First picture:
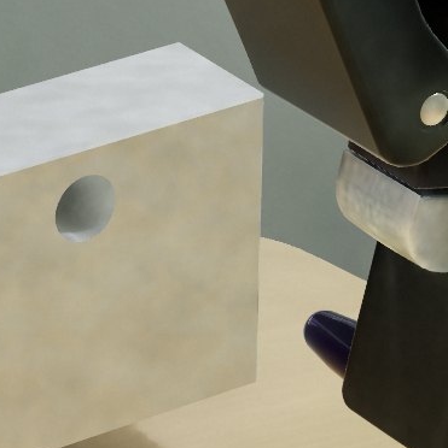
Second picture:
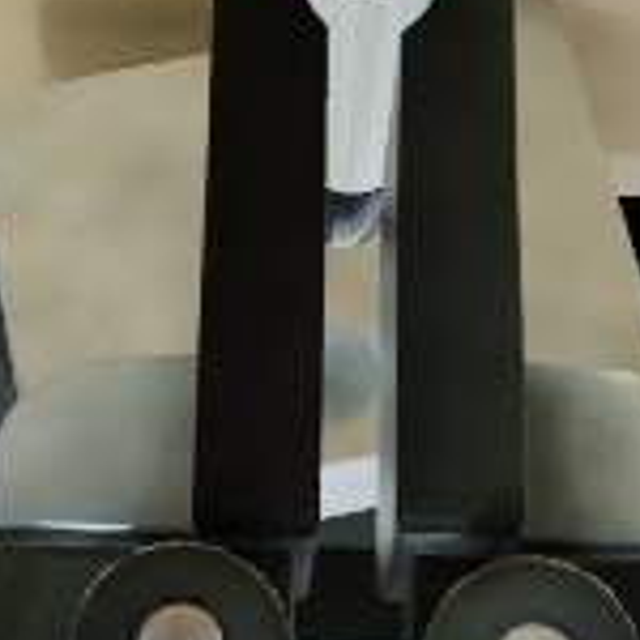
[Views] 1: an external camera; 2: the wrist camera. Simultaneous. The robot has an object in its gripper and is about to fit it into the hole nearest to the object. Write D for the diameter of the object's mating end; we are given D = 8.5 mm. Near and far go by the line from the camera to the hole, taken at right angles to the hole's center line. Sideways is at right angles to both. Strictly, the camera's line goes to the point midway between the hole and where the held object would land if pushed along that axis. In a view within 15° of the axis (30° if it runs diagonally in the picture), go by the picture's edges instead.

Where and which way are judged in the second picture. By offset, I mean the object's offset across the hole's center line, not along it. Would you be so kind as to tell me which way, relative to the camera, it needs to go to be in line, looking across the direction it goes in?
Away from the camera
